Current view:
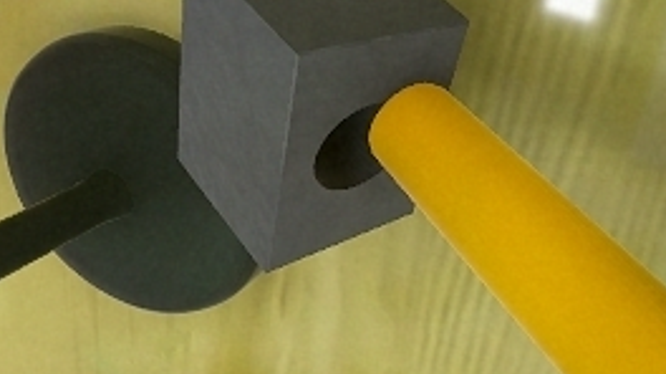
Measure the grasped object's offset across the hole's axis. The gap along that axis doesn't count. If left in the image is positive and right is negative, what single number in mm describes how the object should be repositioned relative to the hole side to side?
+12.8 mm
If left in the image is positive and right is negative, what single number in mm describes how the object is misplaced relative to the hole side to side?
-12.8 mm
